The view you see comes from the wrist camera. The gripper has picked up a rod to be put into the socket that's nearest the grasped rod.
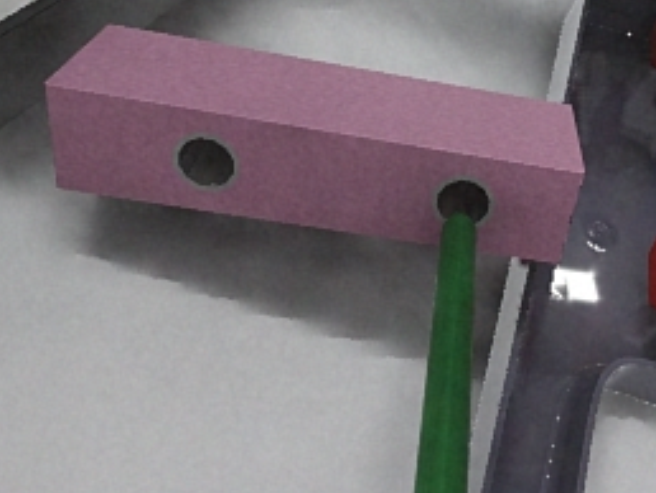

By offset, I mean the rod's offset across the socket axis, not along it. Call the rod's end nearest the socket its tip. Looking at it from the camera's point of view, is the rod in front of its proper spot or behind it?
behind
